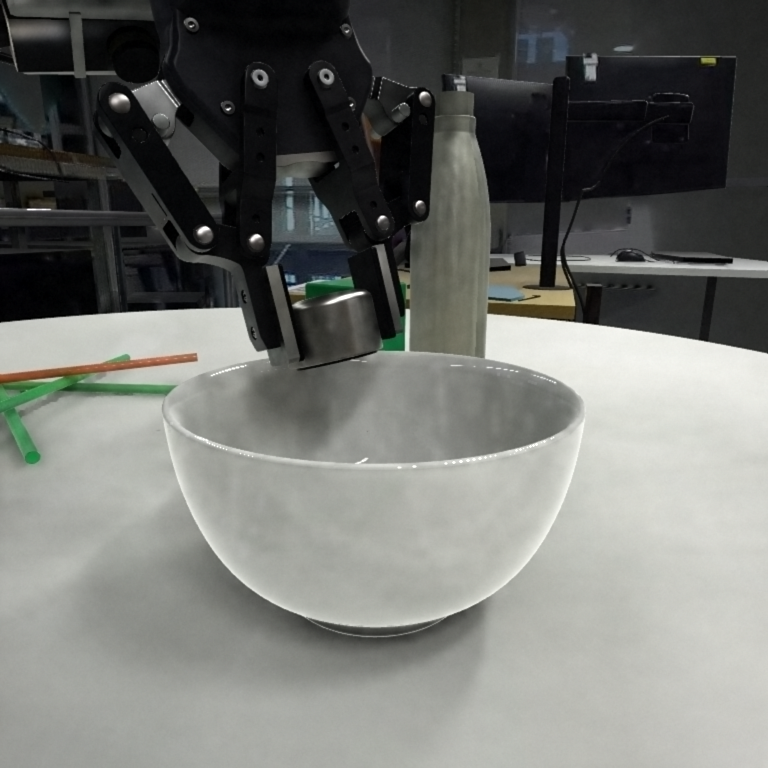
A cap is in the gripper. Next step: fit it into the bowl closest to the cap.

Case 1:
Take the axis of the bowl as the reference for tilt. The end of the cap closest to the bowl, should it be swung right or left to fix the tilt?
It should be swung left.

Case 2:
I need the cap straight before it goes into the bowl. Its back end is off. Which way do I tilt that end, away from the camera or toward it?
Toward the camera.

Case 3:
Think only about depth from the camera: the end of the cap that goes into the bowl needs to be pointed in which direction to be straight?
Away from the camera

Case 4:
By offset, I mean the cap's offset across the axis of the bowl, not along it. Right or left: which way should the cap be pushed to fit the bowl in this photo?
It should be pushed to the right.

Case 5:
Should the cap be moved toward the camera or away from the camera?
toward the camera
